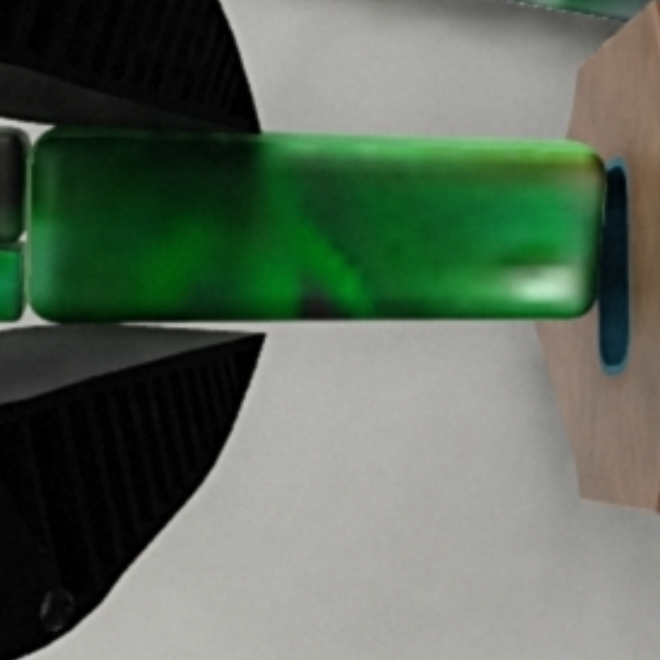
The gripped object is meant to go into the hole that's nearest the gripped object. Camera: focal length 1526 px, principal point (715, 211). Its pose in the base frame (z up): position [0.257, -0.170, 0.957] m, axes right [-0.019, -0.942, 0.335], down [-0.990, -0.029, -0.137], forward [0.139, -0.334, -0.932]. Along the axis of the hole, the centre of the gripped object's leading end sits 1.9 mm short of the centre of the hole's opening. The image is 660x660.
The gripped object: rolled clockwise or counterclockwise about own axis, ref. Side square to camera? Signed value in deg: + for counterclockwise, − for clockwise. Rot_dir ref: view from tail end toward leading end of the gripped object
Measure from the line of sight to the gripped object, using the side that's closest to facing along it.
-9
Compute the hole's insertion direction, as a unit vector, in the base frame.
[0.00, -1.00, 0.00]
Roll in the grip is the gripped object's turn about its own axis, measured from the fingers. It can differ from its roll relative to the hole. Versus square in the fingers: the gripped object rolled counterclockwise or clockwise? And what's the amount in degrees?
Clockwise, 9°
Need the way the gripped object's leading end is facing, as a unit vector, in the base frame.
[0.00, -1.00, 0.00]
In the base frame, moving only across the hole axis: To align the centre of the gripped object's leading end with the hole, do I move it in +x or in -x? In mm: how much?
-x, 4.6 mm
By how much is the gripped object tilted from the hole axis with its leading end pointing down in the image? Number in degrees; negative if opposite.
0
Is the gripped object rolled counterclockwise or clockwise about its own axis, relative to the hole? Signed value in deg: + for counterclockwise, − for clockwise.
-17
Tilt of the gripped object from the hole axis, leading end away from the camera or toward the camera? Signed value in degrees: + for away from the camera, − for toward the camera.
0
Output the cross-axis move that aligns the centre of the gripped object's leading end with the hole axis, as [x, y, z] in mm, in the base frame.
[-4.6, 0.0, -0.1]
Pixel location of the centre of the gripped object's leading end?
(598, 230)
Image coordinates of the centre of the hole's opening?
(612, 266)
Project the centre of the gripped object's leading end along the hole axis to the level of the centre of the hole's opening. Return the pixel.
(612, 231)
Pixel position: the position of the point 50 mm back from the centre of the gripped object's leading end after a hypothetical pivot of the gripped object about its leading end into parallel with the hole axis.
(194, 220)
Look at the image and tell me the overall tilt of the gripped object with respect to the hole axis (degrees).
0°
